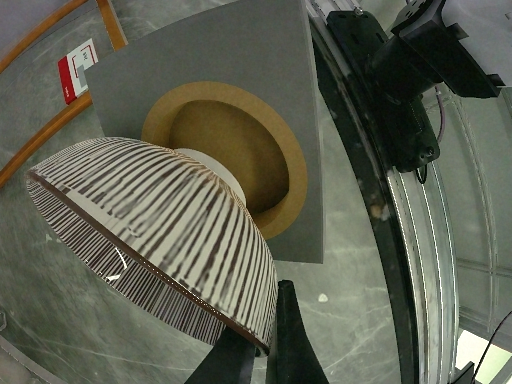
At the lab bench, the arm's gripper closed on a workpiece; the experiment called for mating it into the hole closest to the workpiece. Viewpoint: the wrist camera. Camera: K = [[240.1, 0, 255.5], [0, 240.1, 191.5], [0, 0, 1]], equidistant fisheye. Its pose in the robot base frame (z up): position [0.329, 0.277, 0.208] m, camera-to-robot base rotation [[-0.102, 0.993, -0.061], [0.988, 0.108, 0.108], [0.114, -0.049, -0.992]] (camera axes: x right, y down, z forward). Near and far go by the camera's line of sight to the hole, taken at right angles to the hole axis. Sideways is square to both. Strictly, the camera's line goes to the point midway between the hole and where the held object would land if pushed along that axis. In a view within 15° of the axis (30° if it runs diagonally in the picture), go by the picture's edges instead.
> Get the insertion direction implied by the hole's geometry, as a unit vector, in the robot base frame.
[-0.62, 0.31, -0.72]
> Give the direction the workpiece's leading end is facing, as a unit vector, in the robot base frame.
[-0.73, 0.36, -0.58]
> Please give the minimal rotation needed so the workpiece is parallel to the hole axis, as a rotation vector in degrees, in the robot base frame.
[-4, -9, 0]
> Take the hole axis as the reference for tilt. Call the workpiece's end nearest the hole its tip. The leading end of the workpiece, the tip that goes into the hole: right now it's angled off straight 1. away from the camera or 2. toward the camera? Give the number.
2
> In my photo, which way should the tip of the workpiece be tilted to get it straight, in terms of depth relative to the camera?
Away from the camera
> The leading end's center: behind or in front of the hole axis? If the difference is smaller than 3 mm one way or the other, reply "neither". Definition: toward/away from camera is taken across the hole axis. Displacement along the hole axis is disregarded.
Behind
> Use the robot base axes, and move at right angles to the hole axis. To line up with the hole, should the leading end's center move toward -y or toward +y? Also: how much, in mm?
4 mm +y
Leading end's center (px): (201, 189)
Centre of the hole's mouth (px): (212, 175)
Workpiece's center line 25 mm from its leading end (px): (173, 226)
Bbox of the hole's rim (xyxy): [151, 99, 288, 233]
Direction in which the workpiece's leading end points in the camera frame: [0.37, -0.66, 0.66]
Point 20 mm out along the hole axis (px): (193, 198)
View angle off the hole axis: 41°
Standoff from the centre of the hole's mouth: 5 mm
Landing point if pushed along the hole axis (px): (205, 184)
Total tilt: 10°
